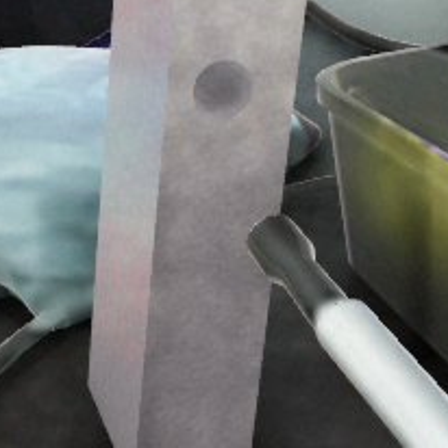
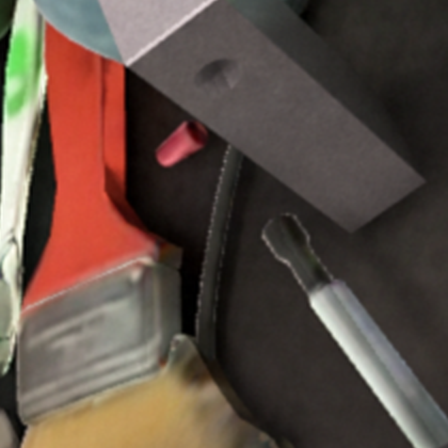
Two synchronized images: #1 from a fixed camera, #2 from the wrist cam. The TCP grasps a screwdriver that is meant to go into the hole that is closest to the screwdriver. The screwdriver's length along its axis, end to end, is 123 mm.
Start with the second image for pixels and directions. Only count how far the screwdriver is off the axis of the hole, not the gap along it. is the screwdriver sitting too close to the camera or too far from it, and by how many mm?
too far from the camera, 9.3 mm
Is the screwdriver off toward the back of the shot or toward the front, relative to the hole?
Toward the back
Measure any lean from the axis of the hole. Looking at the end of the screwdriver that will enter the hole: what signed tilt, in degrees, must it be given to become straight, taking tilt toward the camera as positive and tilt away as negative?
-9°
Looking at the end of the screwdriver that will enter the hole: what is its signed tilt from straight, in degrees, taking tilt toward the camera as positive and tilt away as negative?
9°
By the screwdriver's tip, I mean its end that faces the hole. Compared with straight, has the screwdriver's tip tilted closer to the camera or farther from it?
Closer to the camera.
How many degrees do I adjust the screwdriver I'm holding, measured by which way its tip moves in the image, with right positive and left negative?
11°
